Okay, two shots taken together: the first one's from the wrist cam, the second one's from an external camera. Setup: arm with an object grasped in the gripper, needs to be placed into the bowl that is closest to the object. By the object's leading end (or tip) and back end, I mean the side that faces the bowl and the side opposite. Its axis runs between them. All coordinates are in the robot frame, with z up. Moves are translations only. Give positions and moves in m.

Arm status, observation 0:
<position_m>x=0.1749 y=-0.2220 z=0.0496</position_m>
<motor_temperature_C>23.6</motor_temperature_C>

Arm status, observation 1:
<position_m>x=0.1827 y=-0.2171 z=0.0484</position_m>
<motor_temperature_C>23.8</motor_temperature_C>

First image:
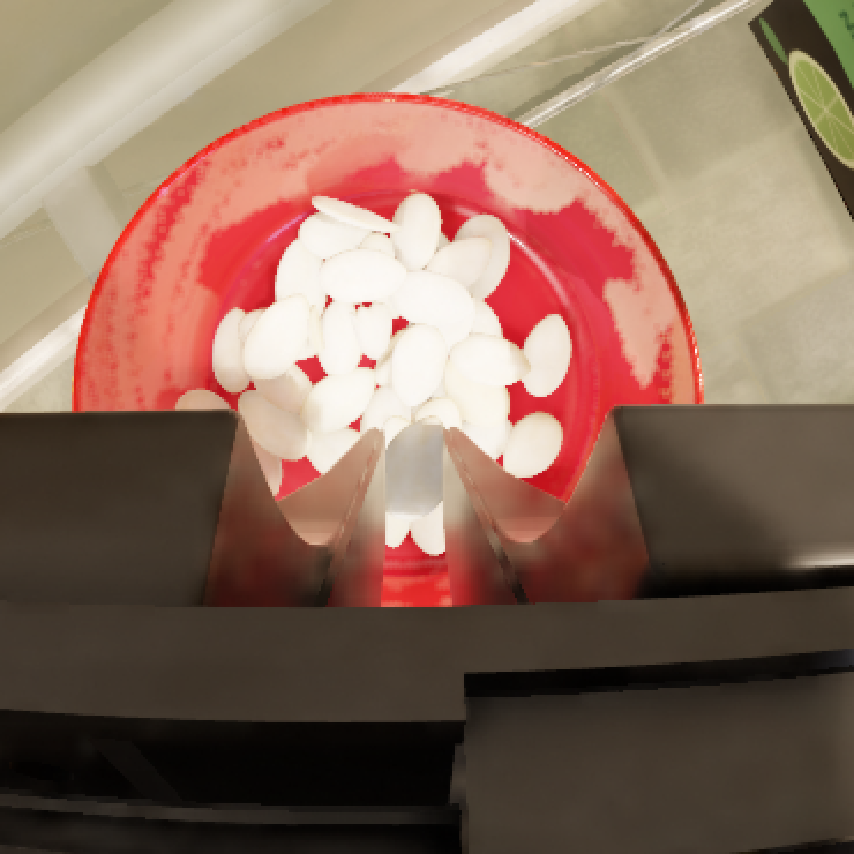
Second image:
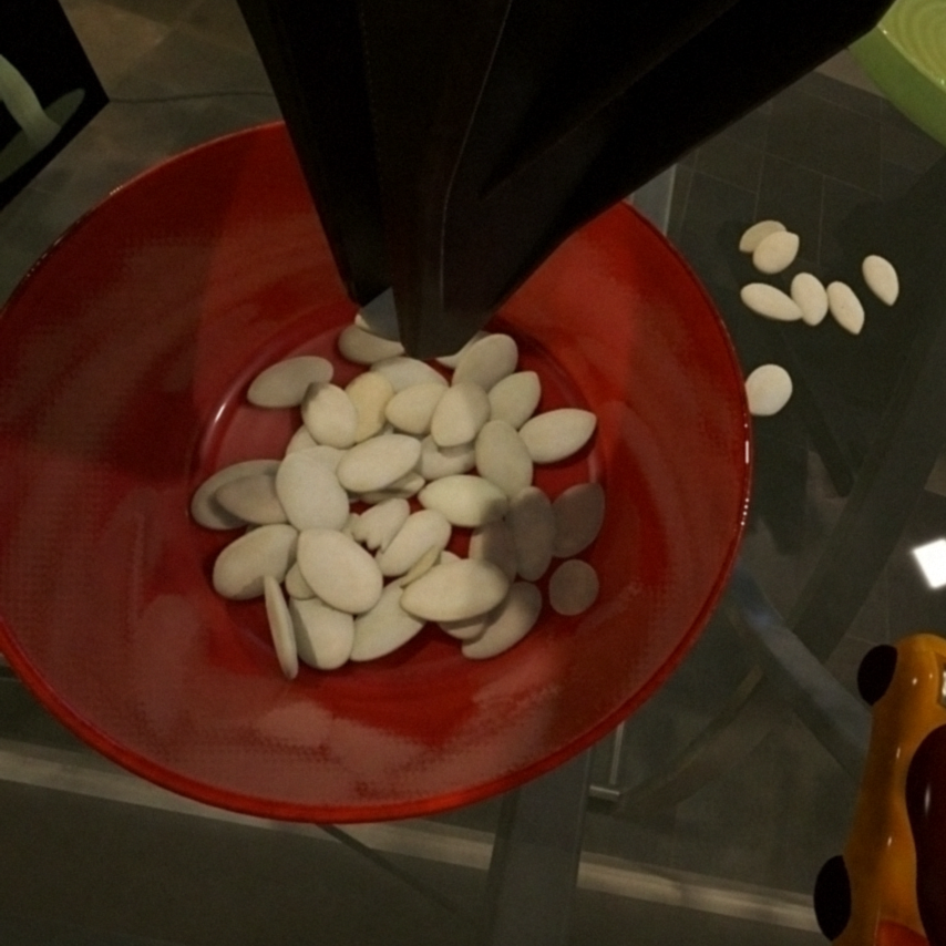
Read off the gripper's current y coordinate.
-0.2171
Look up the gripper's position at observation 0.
x=0.1749 y=-0.2220 z=0.0496
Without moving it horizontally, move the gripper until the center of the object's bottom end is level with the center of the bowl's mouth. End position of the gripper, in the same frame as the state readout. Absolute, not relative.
x=0.1827 y=-0.2171 z=0.0455
